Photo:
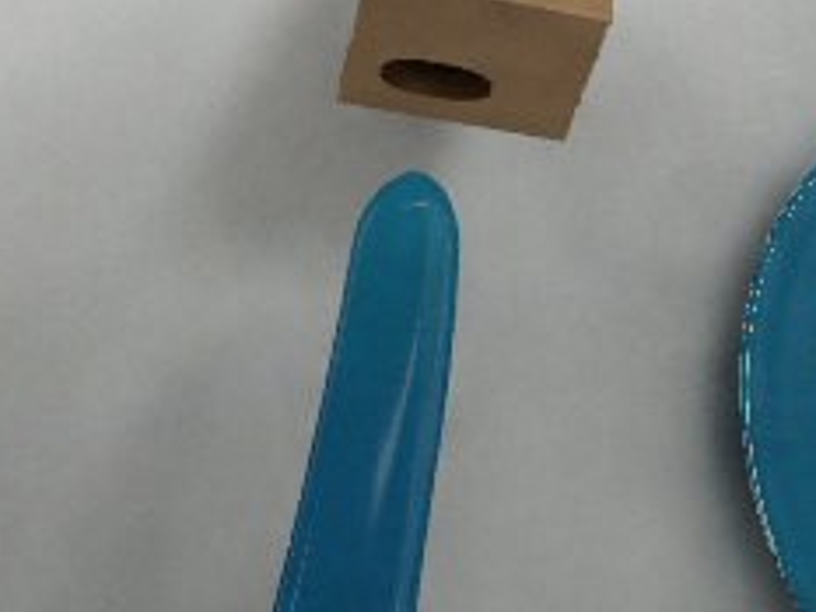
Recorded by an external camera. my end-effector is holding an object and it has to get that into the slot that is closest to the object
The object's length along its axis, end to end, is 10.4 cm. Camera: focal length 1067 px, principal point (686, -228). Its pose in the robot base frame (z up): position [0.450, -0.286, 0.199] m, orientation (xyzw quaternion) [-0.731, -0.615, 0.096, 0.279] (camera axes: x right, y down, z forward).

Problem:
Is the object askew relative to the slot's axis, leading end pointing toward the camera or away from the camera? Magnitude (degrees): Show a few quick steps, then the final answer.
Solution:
If it were straight, the object would be seen about 49° from end-on
It's seen about 54° from end-on
Its rear end leans 54 - 49 = 5° away from the camera, so its leading end points toward the camera
So: toward, 5°
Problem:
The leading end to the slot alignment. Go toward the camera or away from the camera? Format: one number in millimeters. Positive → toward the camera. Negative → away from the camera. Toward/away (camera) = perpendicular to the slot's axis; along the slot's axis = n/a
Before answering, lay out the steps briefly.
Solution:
Leading end at (417, 177), slot at (436, 80)
Gap along the axis ≈ 12.6 mm
Pushed straight in, it lands at (431, 99)
Its miss has a component of 19.2 px away from the camera
Scale that way ≈ 5.83 px/mm
Offset = 19.2 / 5.83 = 3.3 mm
So: +3.3
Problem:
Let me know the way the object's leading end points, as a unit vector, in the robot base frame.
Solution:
[-0.88, 0.22, -0.41]
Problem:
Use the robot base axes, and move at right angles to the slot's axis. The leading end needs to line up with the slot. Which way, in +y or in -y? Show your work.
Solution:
Move right ≈ 0.3 mm, along [0.27, 0.96, -0.04]
Move away from the camera ≈ -3.3 mm, along [0.47, -0.17, -0.87]
y: 0.3 × 0.96 + -3.3 × -0.17 = 0.8 mm
So: +y
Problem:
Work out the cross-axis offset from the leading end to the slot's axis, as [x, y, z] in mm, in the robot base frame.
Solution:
[-1.5, 0.8, 2.8]
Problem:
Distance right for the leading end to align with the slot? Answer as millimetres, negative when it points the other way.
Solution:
+0.3
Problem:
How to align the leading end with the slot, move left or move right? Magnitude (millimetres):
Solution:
right, 0.3 mm
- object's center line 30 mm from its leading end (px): (373, 449)
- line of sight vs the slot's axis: 44°
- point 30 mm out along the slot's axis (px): (400, 290)
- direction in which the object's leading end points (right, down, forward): [-0.07, -0.55, 0.83]
